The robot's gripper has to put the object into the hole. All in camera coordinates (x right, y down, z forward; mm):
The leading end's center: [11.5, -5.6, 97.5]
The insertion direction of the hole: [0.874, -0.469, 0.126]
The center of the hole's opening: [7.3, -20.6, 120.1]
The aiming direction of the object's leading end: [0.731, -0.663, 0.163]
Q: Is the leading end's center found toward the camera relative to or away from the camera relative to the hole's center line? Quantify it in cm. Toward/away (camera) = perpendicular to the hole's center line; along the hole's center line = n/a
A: Toward, 2.29 cm
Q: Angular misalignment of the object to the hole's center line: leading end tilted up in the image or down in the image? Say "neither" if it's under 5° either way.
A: Up
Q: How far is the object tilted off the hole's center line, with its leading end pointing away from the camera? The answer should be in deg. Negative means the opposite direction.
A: +3
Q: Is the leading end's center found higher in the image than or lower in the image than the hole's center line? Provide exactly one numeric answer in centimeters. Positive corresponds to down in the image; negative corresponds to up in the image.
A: +1.37
